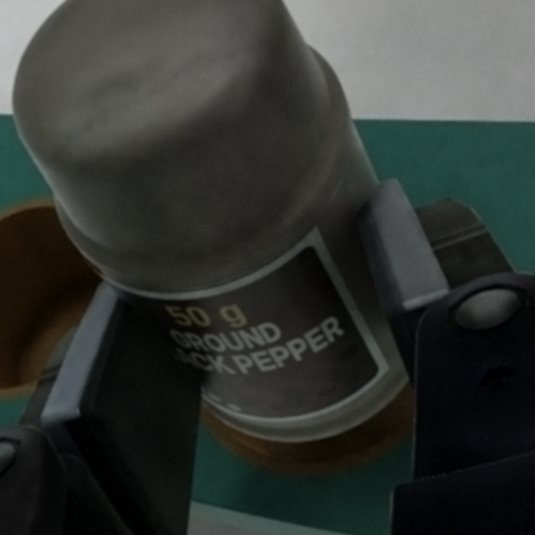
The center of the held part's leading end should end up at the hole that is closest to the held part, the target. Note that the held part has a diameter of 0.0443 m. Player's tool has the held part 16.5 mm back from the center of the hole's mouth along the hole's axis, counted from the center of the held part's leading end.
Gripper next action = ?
Tilt the held part's rear end 2° down in the image, pivoting on its leading end. Move the held part 1.9 mm left and 3.3 mm up in the image. Then slide it straight in.
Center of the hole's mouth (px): [315, 339]
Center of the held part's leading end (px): [302, 321]
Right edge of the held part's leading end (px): [430, 302]
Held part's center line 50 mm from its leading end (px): [198, 143]
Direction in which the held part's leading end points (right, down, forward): [0.29, 0.63, 0.72]
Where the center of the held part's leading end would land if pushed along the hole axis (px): [325, 353]
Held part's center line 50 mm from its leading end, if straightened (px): [192, 157]
